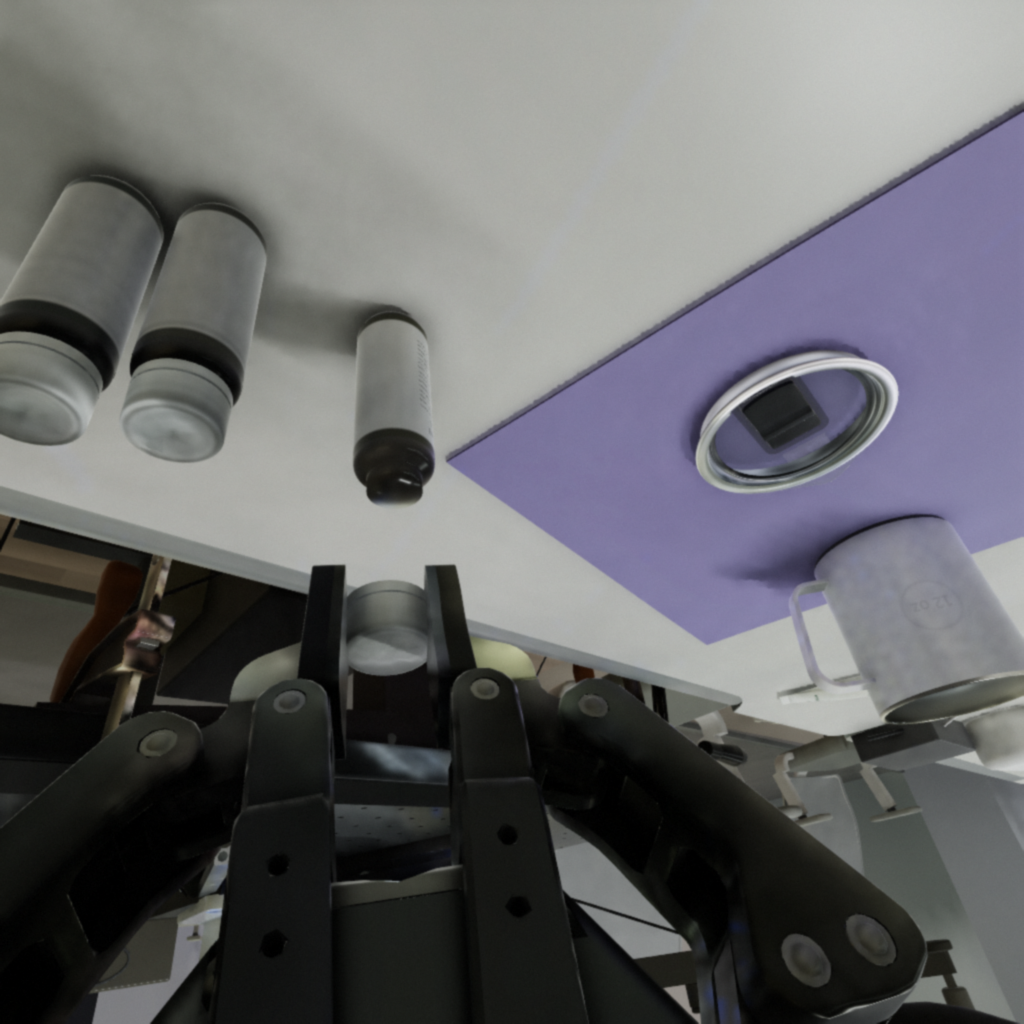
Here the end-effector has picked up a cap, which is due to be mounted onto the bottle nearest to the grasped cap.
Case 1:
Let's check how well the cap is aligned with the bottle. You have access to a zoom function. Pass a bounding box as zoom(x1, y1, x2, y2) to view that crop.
zoom(200, 420, 550, 770)
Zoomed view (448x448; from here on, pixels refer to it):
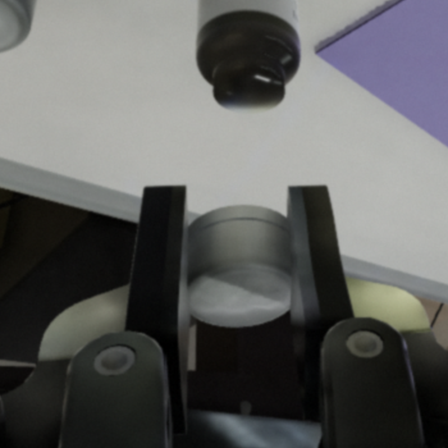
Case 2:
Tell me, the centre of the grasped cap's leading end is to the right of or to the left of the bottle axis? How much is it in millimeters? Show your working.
Leading end at (240, 238), bottle at (249, 93)
Gap along the axis ≈ 38.1 mm
Pushed straight on, it lands at (239, 82)
Its miss has a component of 9.7 px left
Scale that way ≈ 4.56 px/mm
Offset = 9.7 / 4.56 = 2.1 mm
Answer: 2.1 mm left
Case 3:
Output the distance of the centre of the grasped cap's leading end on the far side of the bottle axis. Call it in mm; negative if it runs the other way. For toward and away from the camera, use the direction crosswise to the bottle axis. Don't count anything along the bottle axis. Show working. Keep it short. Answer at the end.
Leading end at (240, 238), bottle at (249, 93)
Gap along the axis ≈ 38.1 mm
Pushed straight on, it lands at (239, 82)
Its miss has a component of 10.2 px to the near side
Scale that way ≈ 2.73 px/mm
Offset = 10.2 / 2.73 = 3.7 mm
Answer: -3.7
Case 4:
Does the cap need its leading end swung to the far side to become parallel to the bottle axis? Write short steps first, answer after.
Leading end at (240, 238)
10 mm back along its center line: (241, 282)
If it were straight, that would be at (240, 286)
The difference has a component of 3.8 px to the near side
At about 2.2 px/mm, that's 3.8 / 2.2 = 1.7 mm
Its tail end leans asin(1.7 / 10) = 10° that way, so its leading end points to the far side
Answer: No
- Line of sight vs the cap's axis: 53 deg
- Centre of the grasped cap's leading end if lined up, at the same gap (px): (251, 246)
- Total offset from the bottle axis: 4.3 mm
